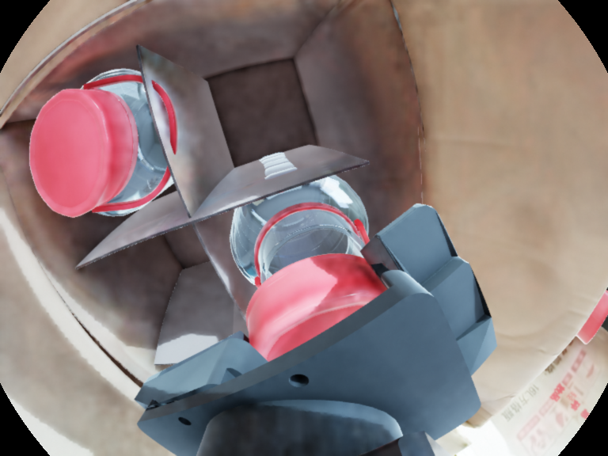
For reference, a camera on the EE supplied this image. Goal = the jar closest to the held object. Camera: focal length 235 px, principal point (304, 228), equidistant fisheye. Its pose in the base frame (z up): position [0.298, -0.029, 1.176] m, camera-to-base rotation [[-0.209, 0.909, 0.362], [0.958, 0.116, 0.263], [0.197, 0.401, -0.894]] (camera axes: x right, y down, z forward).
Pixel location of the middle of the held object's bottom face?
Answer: (320, 313)
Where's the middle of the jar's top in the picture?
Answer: (318, 277)
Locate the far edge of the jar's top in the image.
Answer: (331, 312)
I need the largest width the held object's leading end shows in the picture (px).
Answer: 146
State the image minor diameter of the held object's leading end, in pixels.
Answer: 94
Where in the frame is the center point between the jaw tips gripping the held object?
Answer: (302, 303)
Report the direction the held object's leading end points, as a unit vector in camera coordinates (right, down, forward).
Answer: [-0.22, -0.46, 0.86]
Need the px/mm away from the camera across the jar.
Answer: 0.9
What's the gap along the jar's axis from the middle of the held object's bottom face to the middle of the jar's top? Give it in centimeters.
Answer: 3.85 cm
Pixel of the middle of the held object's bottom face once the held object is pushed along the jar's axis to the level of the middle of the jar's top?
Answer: (309, 283)
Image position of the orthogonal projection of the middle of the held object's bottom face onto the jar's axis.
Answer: (331, 307)
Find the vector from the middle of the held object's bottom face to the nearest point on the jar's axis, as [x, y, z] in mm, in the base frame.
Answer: [-7.0, 6.4, 0.0]
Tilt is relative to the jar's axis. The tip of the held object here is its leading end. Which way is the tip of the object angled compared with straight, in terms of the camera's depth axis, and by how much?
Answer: Toward the camera, 4°
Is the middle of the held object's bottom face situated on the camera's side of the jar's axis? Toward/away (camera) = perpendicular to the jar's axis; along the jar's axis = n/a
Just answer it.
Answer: No
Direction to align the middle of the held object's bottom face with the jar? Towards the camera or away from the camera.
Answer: Towards
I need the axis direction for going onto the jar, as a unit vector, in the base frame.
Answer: [0.00, 0.00, -1.00]
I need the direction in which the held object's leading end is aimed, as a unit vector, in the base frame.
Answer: [-0.06, -0.03, -1.00]
